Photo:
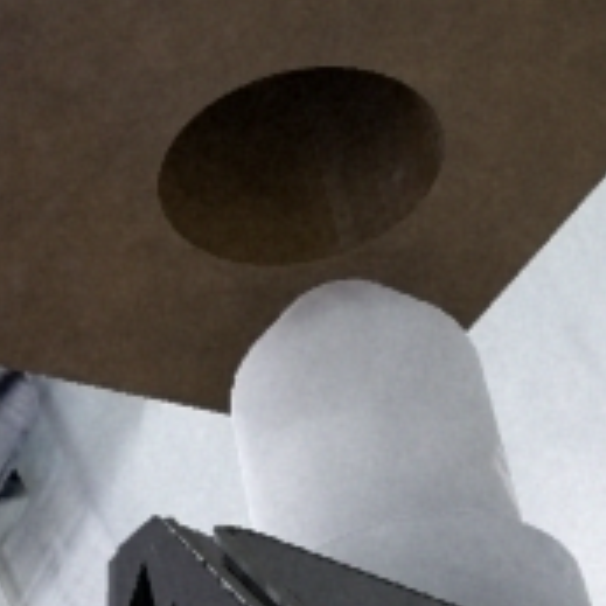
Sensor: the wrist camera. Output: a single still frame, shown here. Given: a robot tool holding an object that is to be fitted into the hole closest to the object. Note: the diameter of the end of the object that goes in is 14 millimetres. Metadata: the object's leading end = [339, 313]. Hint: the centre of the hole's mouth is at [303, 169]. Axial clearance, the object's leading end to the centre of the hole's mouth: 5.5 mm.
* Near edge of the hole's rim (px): [277, 73]
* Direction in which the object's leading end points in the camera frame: [-0.26, -0.70, 0.66]
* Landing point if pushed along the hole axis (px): [321, 242]

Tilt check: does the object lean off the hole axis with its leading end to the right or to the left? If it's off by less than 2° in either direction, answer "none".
none

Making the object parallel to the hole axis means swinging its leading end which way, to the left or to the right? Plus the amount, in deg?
Left, 1°

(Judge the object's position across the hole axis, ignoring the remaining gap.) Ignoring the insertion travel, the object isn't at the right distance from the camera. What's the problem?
It's too far from the camera.

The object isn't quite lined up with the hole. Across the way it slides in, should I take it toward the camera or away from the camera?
toward

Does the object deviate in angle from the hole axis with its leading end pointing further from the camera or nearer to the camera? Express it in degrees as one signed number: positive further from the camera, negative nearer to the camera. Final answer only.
1
